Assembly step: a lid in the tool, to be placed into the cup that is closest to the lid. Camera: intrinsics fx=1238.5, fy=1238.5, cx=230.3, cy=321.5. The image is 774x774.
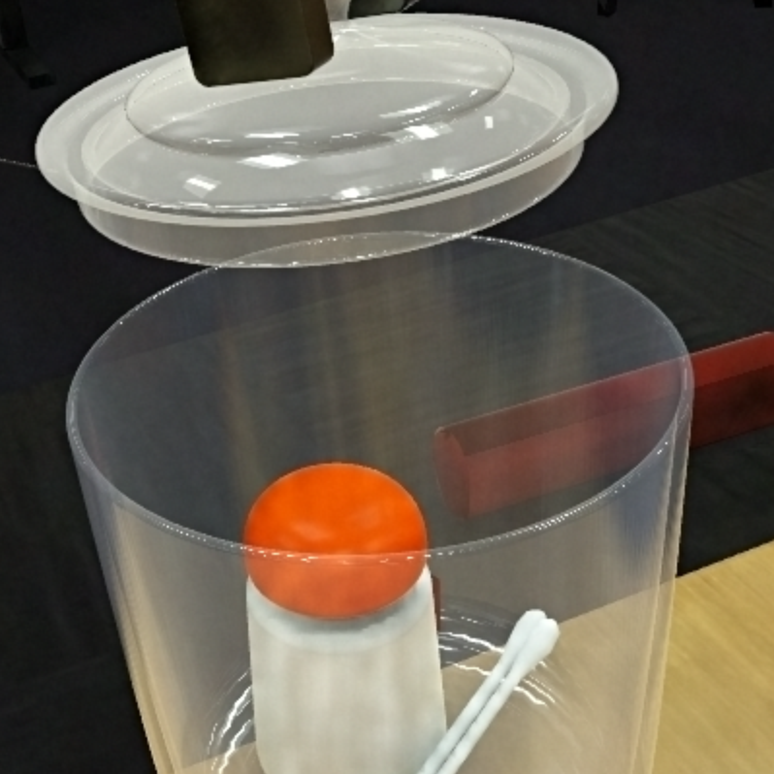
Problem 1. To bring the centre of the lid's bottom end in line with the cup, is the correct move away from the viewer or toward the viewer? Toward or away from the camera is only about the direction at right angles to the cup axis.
toward
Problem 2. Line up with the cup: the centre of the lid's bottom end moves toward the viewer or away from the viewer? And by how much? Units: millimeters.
39.1 mm toward
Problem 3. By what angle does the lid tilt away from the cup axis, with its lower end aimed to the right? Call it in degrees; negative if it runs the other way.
1
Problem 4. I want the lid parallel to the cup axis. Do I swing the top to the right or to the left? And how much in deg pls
1° right
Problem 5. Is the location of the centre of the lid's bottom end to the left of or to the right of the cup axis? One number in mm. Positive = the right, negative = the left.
-4.0
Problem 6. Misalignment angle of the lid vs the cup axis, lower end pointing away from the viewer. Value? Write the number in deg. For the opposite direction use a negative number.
-1
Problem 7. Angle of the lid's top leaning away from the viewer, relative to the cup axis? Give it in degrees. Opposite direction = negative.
1
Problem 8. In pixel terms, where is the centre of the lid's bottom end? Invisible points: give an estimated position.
[324, 159]
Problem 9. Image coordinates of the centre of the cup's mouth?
[368, 362]
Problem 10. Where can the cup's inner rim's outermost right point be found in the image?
[672, 337]
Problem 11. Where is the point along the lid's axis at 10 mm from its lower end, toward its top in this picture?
[318, 101]
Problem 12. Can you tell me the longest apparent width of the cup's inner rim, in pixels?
601
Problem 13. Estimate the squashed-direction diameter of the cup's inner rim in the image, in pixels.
316
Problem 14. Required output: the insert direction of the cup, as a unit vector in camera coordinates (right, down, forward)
[0.12, 0.87, 0.47]
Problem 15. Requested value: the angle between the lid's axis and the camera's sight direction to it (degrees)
69
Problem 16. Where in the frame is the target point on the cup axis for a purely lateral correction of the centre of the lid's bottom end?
[360, 259]
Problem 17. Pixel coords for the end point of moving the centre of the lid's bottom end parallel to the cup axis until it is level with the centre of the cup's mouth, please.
[333, 249]
